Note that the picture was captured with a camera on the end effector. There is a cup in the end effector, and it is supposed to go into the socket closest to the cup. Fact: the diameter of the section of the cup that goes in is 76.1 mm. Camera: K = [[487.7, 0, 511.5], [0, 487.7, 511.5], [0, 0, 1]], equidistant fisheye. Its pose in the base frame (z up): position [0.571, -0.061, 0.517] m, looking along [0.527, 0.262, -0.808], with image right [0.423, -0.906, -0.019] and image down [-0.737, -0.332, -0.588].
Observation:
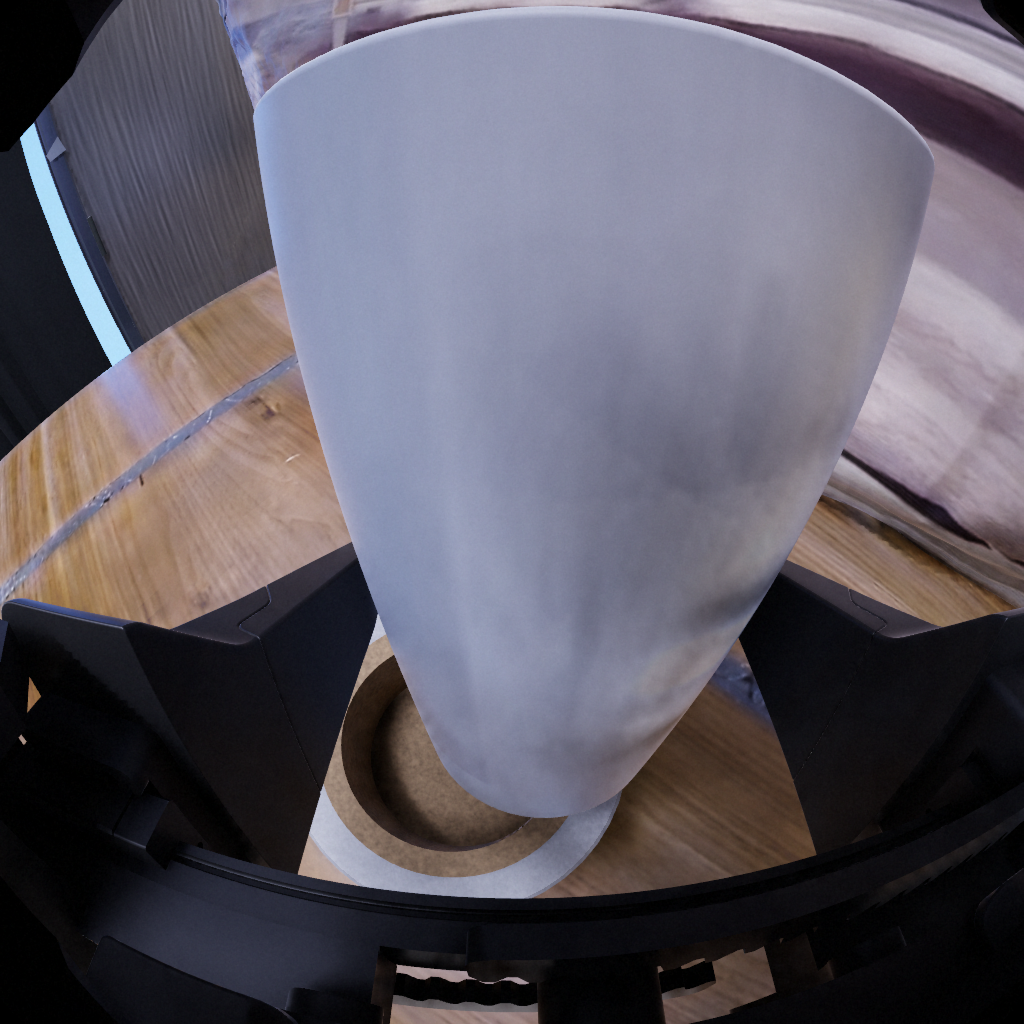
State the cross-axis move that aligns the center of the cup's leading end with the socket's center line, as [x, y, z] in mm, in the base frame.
[-20.2, 25.3, 0.0]
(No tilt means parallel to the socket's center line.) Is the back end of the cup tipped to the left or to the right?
right
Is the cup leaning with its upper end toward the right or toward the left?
Its upper end is leaning toward the right.
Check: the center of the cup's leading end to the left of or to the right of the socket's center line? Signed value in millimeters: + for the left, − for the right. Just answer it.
-31
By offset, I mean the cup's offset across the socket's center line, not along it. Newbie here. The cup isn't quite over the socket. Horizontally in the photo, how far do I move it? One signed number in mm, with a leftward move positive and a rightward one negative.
+31 mm
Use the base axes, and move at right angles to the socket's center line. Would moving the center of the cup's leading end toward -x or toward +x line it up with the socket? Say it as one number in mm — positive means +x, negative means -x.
-20
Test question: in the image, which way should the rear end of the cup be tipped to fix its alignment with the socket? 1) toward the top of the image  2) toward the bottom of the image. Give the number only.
2
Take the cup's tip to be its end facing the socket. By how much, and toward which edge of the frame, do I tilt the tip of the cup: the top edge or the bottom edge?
16° toward the top edge
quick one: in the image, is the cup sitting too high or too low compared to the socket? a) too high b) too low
a
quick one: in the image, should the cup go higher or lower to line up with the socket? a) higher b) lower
b
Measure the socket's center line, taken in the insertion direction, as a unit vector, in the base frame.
[0.00, 0.00, -1.00]
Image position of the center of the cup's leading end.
(542, 714)
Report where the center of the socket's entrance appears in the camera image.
(448, 741)
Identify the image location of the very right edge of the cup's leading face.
(650, 710)
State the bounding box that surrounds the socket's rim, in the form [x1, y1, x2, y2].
[341, 639, 561, 851]
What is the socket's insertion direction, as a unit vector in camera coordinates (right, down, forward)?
[0.02, 0.59, 0.81]
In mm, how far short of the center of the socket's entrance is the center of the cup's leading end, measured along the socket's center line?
Can't tell exactly when looking along the axis: probably 0 to 18 mm. A side view would help.
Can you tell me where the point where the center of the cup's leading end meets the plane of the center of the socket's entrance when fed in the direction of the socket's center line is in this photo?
(541, 721)
